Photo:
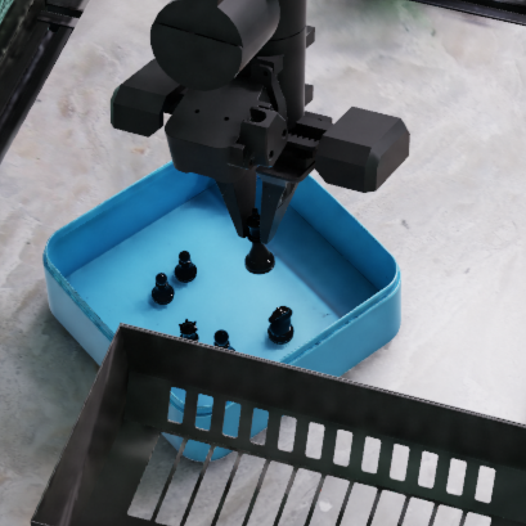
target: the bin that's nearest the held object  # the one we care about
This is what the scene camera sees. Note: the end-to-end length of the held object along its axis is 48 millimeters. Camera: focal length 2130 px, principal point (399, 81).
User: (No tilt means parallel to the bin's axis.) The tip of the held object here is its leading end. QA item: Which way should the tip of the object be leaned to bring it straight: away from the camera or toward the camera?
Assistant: The tip should be leaned 12° away from the camera.
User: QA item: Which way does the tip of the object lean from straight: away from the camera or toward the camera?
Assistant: The tip leans 12° toward the camera.
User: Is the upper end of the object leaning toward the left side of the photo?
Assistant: Yes
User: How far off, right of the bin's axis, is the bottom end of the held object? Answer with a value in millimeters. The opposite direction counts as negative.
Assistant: 25.3
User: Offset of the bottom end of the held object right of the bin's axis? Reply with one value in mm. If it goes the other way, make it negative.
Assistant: 25.3
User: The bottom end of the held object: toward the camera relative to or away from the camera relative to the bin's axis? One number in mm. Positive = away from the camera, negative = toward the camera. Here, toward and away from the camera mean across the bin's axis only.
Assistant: -16.2
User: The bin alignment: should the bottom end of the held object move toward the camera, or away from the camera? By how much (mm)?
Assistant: away, 16.2 mm
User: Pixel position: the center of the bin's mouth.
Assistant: (221, 258)
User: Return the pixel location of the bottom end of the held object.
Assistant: (260, 265)
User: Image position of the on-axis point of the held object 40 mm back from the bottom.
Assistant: (255, 218)
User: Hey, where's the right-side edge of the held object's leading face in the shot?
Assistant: (275, 263)
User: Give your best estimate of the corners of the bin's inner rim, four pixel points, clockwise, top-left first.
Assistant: (32, 245), (245, 115), (410, 270), (193, 418)
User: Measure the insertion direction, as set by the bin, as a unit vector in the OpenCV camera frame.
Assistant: [-0.02, 0.67, 0.74]
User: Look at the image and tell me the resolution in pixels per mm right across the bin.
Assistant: 1.5
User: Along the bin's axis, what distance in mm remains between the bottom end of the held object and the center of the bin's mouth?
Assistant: 11.3 mm
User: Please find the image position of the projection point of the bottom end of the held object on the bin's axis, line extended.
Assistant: (220, 247)
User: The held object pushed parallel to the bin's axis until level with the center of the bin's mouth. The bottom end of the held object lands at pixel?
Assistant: (260, 275)
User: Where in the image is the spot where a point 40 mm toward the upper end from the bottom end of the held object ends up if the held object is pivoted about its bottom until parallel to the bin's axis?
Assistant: (258, 227)
